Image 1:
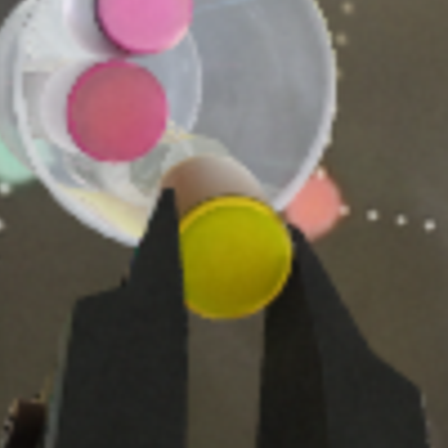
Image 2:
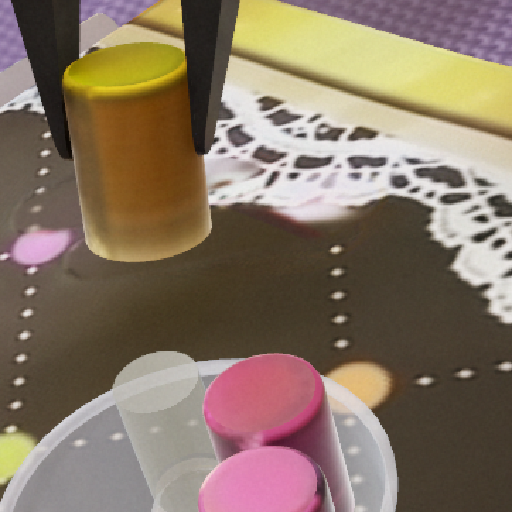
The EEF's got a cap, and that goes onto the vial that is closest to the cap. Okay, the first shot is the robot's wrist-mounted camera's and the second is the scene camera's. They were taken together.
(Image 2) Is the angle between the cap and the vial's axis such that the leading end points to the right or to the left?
Left
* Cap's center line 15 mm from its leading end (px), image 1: (220, 240)
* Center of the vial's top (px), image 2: (155, 381)
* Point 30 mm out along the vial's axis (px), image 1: (261, 189)
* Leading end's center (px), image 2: (148, 232)
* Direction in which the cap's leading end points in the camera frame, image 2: [0.14, 0.84, 0.52]
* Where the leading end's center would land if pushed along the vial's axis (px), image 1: (164, 197)
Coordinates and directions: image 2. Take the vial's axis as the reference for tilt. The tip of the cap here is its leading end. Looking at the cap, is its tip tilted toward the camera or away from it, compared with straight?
toward
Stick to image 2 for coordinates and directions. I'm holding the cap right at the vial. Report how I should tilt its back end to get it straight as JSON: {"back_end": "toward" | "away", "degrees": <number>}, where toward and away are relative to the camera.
{"back_end": "toward", "degrees": 9}
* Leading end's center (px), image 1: (206, 210)
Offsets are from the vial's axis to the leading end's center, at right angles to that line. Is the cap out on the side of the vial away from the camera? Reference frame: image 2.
Yes
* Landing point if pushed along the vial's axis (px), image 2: (189, 353)
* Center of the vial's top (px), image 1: (198, 174)
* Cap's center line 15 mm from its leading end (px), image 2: (134, 127)
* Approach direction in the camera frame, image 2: [0.28, 0.71, 0.65]
